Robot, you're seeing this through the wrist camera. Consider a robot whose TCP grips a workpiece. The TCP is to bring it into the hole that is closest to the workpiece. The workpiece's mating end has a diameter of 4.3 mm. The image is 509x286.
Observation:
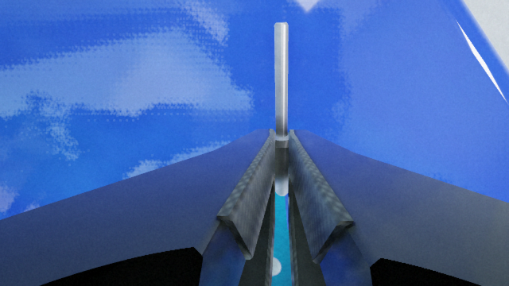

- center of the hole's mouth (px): (270, 265)
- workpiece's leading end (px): (281, 194)
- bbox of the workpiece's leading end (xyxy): [274, 189, 289, 198]
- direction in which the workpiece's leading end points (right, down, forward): [0.05, 0.90, 0.44]
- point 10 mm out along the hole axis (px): (274, 244)
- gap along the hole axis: 28 mm
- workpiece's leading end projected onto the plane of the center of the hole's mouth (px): (270, 257)
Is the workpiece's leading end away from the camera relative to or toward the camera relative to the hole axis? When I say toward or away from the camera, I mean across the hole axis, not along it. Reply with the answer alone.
away
